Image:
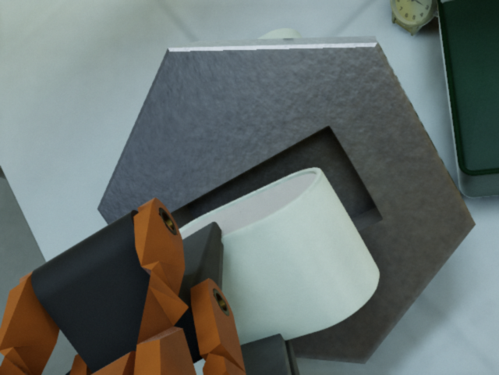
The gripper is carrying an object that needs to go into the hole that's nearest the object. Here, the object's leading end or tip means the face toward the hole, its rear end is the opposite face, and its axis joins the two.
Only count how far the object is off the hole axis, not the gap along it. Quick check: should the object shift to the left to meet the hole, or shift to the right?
It should shift to the left.
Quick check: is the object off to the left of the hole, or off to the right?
It's off to the right.
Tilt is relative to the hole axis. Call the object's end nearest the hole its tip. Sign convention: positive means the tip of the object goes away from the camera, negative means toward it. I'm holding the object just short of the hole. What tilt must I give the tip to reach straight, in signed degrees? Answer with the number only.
7.7
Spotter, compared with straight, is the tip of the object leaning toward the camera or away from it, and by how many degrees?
Toward the camera, 7.7°
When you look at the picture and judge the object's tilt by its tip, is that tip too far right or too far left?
The tip is too far right.
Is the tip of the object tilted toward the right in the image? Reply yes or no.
yes
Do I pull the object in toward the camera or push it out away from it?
Pull it in toward the camera, 5.2 mm.
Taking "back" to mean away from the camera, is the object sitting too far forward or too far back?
too far back
